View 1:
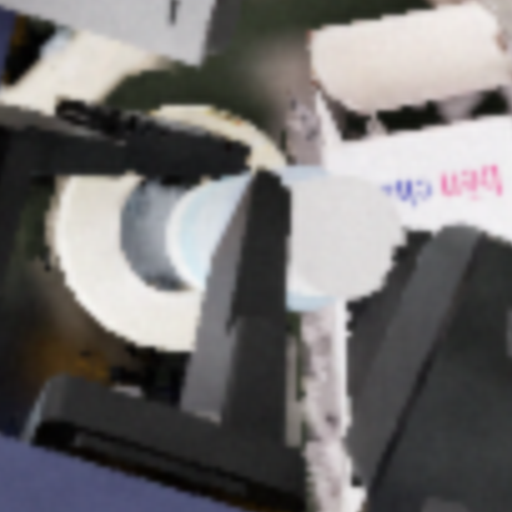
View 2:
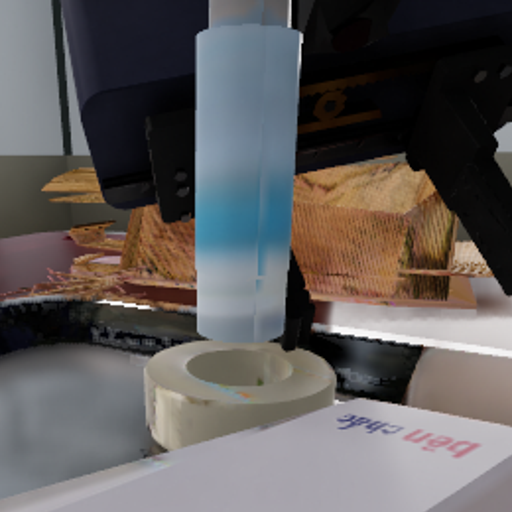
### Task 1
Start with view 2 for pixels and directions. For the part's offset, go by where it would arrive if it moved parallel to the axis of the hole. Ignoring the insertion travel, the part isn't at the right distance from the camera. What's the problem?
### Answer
It's too close to the camera.

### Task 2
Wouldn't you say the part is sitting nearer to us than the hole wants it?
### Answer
Yes
